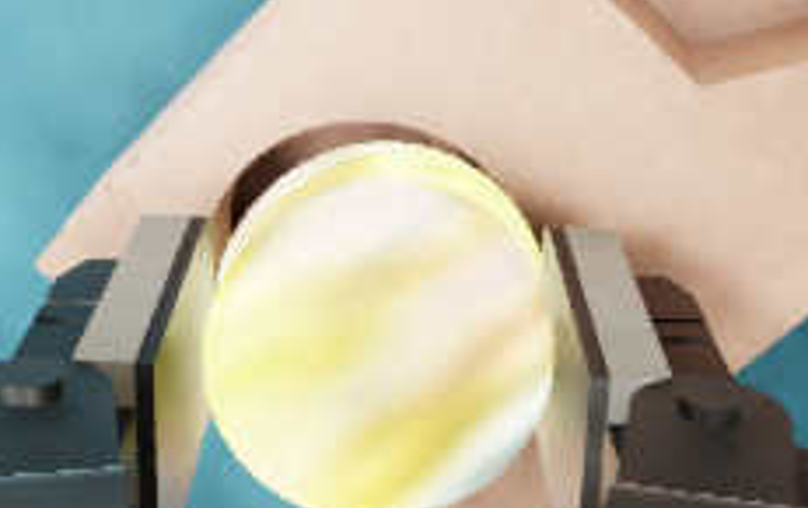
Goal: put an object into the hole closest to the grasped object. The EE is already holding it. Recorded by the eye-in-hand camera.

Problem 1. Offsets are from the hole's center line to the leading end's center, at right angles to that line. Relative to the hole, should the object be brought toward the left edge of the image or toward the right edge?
It should be brought toward the left edge.
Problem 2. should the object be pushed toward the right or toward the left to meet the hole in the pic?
toward the left
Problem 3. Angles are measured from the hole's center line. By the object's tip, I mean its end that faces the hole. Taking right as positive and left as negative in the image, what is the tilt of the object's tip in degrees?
-2.6°
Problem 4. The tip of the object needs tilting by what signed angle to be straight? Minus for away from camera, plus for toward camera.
+14.7°
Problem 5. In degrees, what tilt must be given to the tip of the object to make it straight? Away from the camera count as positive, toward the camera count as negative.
-14.7°
